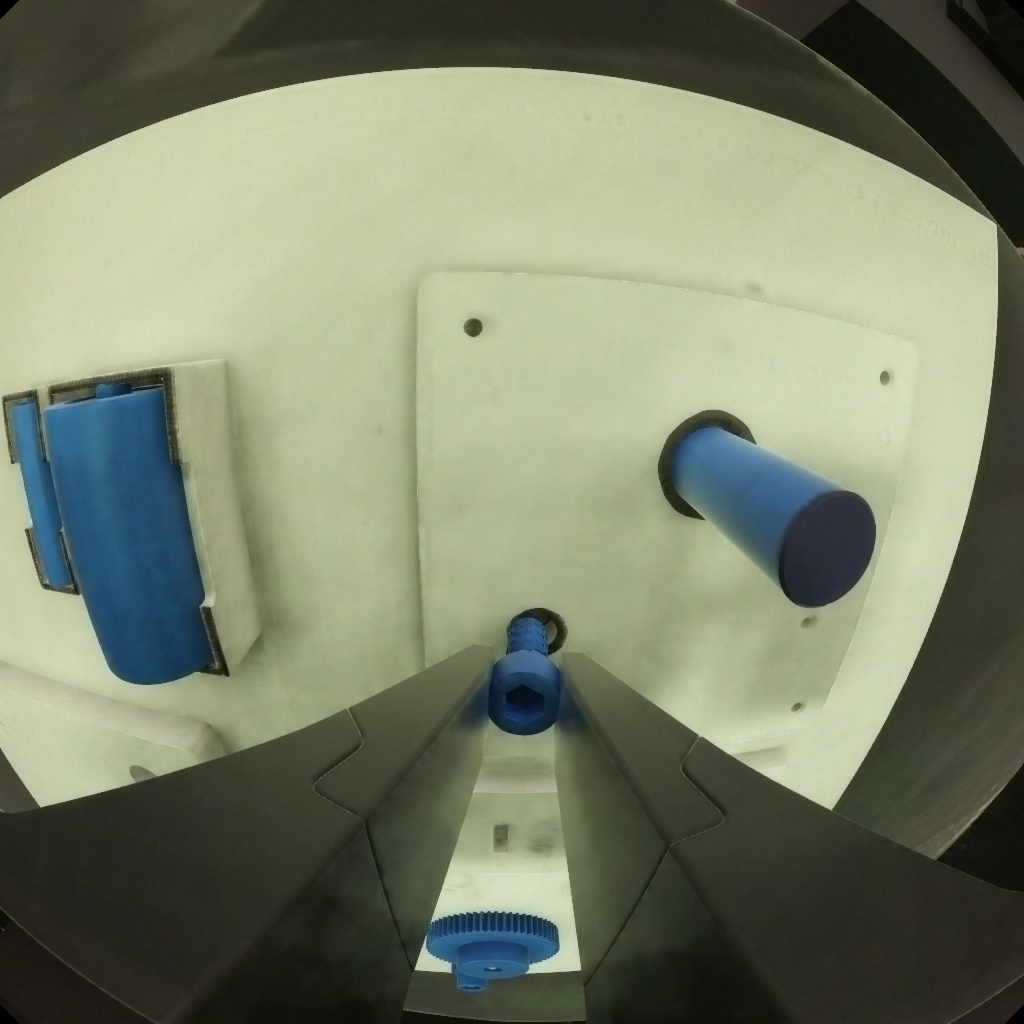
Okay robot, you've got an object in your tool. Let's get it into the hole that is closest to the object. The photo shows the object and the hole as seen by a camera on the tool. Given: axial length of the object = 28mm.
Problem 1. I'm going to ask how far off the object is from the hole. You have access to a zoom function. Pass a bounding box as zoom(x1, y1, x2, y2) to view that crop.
zoom(400, 540, 620, 760)
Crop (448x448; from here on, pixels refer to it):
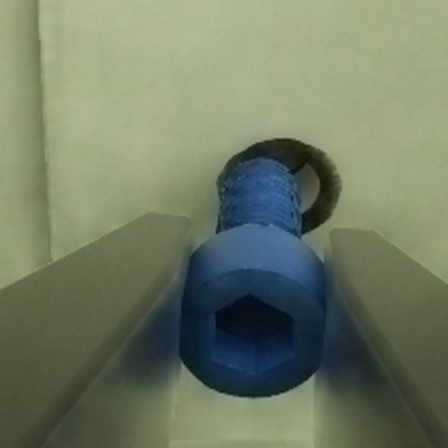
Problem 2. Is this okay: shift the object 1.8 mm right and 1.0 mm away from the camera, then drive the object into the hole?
Not yet. Tilt the object's back end 3.6 degrees right and 10.4 degrees away from the camera, pivoting on its leading end. Then make that move, and slide it straight in.
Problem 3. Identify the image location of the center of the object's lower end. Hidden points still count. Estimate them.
(261, 193)
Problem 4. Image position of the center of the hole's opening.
(278, 190)
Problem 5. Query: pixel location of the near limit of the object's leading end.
(257, 157)
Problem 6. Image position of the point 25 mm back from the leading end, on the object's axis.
(252, 318)
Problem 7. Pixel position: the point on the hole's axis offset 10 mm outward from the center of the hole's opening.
(286, 248)
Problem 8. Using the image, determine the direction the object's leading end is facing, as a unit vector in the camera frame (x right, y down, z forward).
[0.06, -0.17, 0.98]
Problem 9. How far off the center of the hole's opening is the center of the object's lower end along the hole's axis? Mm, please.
1.6 mm
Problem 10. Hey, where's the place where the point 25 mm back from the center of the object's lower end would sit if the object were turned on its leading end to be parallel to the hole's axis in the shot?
(277, 360)
